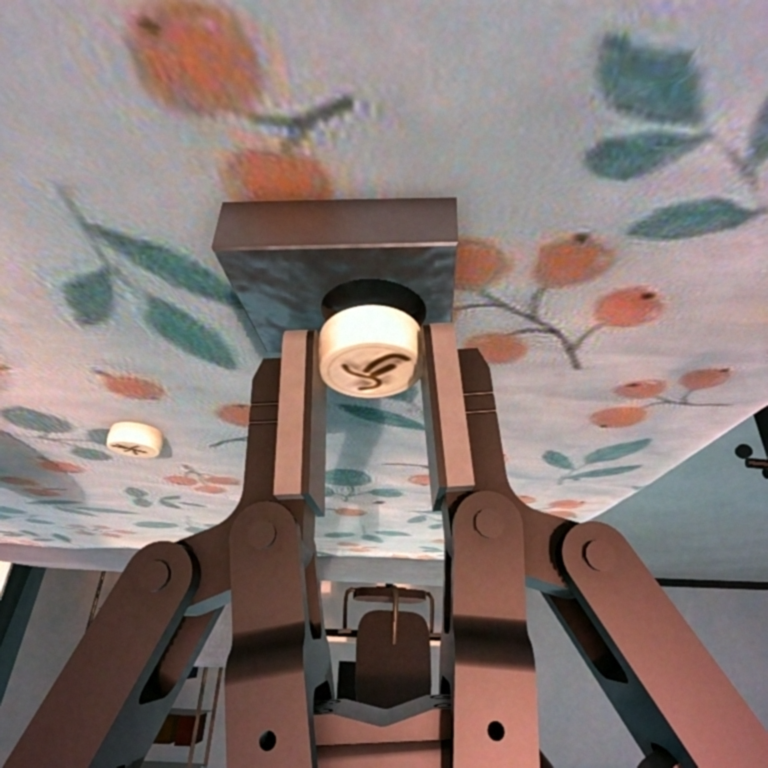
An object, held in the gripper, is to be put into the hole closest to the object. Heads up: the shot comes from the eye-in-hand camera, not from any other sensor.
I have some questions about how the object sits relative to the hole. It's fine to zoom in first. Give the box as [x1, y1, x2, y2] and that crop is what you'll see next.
[250, 160, 490, 400]
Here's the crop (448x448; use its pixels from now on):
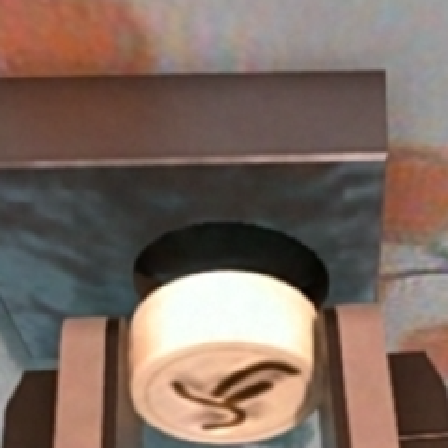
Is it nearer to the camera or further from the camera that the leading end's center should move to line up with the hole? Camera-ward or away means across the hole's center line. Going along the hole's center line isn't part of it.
Further
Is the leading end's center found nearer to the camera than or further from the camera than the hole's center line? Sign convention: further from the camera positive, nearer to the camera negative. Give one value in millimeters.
-7
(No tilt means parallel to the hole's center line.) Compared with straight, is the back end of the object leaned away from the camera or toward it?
Toward the camera
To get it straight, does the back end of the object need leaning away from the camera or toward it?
Away from the camera
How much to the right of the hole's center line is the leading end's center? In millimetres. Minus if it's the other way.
0
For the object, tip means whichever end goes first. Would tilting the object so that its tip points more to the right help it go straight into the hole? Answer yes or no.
yes
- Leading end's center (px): (225, 330)
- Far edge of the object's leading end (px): (223, 384)
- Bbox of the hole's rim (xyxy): [133, 221, 329, 337]
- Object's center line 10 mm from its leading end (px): (227, 395)
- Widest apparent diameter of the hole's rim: 197 px
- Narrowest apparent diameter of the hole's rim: 114 px
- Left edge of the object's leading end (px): (129, 330)
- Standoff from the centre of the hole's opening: 12 mm
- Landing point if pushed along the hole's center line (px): (229, 252)
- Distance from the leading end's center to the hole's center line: 7 mm
